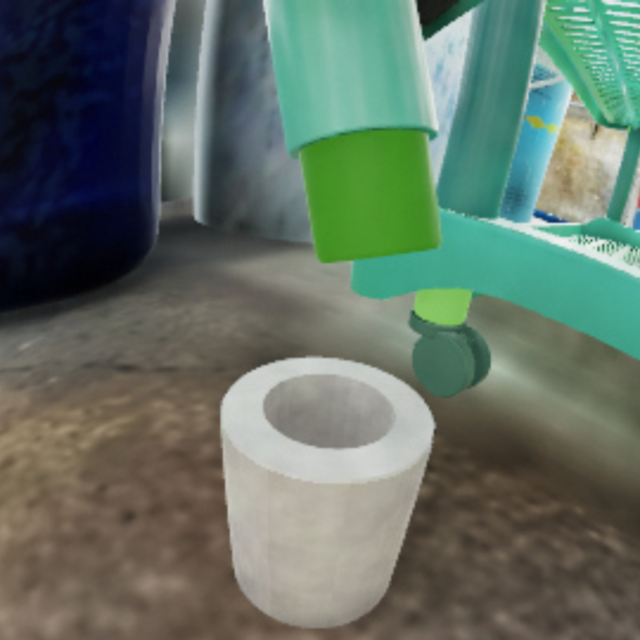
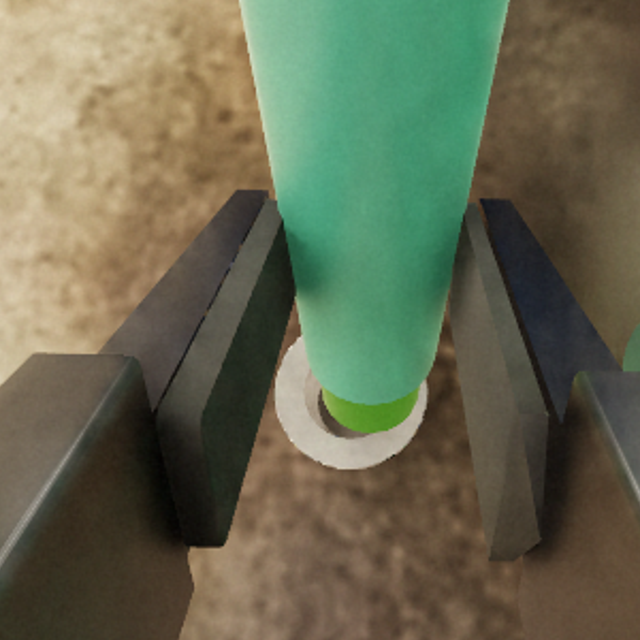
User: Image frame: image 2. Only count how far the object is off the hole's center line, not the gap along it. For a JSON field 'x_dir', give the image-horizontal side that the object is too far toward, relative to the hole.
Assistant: right

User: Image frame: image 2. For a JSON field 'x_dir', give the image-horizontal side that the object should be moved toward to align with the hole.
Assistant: left

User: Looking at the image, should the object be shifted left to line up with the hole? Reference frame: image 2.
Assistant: Yes

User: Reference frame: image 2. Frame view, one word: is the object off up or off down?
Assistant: down

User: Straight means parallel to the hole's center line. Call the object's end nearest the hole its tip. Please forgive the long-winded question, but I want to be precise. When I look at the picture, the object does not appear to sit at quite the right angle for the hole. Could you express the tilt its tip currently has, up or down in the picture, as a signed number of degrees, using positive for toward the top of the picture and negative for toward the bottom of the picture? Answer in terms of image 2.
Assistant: -20°
